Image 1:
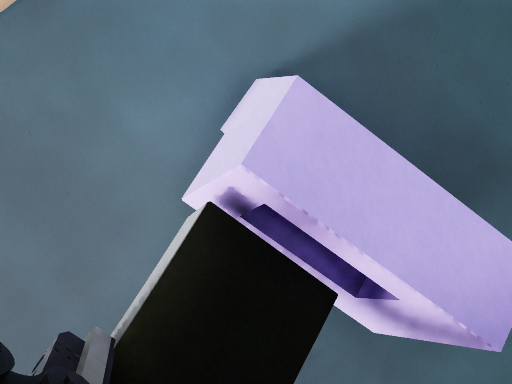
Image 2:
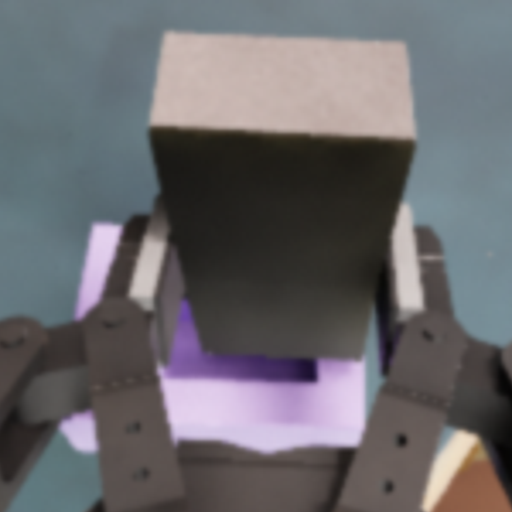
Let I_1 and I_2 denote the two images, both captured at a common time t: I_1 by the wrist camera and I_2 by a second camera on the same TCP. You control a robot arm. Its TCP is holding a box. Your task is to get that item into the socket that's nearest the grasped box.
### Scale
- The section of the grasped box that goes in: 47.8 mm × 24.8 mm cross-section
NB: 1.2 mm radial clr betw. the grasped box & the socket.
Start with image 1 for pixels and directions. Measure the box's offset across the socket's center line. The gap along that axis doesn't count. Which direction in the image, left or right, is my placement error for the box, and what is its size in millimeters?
Left, 14.9 mm
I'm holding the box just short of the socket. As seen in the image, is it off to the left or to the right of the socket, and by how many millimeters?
To the left, 14.9 mm
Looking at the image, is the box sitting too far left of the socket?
Yes
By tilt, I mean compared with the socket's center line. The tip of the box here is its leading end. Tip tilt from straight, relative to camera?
4° away from the camera.
